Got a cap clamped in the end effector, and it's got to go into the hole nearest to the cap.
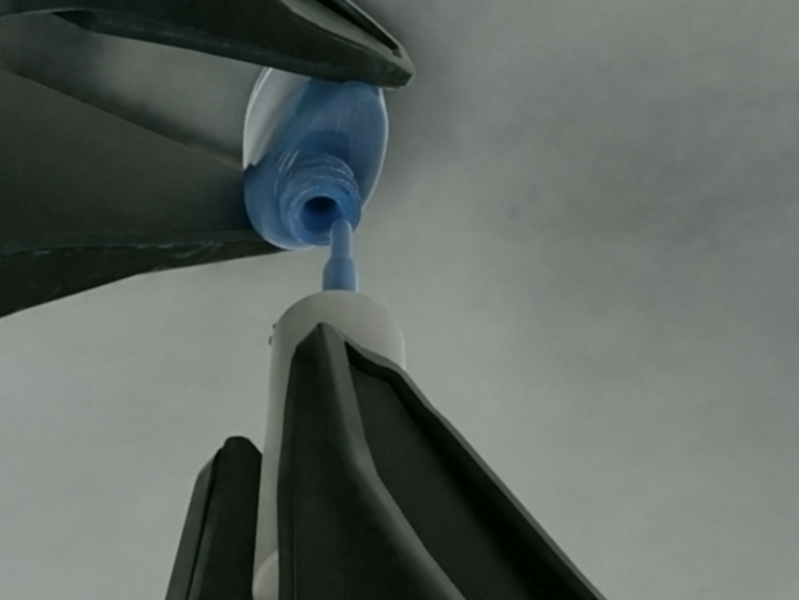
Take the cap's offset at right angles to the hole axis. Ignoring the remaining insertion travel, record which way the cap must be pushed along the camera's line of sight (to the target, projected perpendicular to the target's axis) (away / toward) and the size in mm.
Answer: Away, 1.3 mm
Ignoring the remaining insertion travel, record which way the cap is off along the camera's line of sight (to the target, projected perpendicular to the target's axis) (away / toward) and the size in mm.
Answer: Toward, 1.3 mm
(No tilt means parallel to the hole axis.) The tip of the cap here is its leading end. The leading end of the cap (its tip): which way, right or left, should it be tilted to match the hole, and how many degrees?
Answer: Left, 4°
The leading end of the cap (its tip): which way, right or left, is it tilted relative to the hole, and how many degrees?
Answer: Right, 4°
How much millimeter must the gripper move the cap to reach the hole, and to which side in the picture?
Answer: 2.9 mm to the left
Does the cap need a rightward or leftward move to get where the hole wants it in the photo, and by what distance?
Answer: Leftward, 2.9 mm
